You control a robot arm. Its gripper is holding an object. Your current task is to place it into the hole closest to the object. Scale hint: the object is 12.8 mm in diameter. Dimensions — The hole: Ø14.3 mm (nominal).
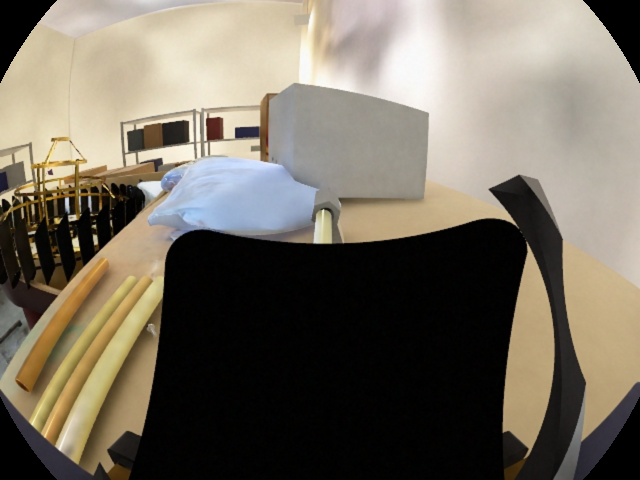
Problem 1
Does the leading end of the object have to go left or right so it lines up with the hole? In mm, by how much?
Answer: 1.6 mm right
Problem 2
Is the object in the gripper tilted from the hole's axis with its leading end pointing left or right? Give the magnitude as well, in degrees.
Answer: 0.8 degrees right
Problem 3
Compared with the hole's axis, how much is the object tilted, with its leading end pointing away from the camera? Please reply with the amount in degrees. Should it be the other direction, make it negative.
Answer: -9.1
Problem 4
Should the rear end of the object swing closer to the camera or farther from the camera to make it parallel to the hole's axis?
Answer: closer
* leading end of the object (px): (323, 216)
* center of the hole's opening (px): (325, 215)
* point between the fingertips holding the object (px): (315, 377)
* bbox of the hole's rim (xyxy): [317, 207, 334, 223]
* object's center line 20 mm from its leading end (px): (323, 228)
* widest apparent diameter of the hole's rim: 17 px
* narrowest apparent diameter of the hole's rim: 16 px
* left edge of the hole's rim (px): (317, 215)
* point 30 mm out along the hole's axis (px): (325, 229)
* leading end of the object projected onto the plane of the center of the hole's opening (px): (323, 215)
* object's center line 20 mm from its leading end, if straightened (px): (323, 225)
